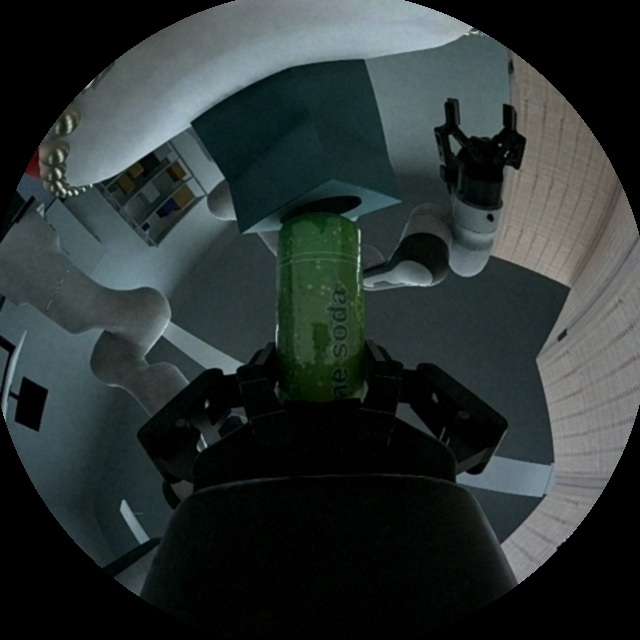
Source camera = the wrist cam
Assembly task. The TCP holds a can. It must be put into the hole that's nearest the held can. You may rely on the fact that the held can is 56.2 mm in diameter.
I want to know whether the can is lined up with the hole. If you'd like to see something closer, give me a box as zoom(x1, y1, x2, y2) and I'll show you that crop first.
zoom(190, 120, 460, 390)
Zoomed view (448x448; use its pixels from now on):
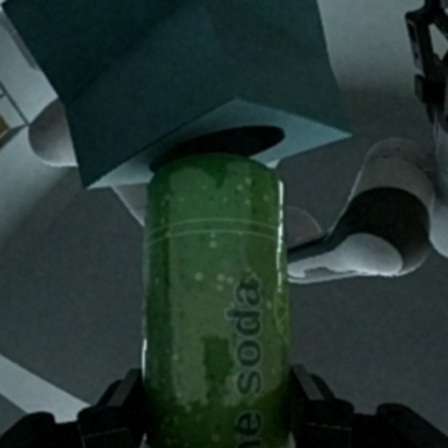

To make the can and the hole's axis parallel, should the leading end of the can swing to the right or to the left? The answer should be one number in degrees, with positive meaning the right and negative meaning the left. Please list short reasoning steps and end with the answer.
Leading end at (214, 179)
50 mm back along its center line: (215, 297)
If it were straight, that would be at (244, 293)
The difference has a component of 27.3 px to the left
At about 2.46 px/mm, that's 27.3 / 2.46 = 11.1 mm
Its rear end leans asin(11.1 / 50) = 13° that way, so its leading end points to the right
Answer: -13

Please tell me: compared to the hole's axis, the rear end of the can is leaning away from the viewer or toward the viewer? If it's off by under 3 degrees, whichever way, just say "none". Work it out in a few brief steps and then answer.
If it were straight, the can would be seen about 80° from end-on
It's seen about 64° from end-on
Its rear end leans 80 - 64 = 16° toward the viewer, so its leading end points away from the viewer
Answer: Toward

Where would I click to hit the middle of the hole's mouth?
(217, 151)

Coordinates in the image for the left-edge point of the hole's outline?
(150, 171)

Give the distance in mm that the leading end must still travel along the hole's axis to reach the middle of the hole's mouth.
12.4 mm

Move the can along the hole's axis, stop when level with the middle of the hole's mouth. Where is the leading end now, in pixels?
(206, 152)
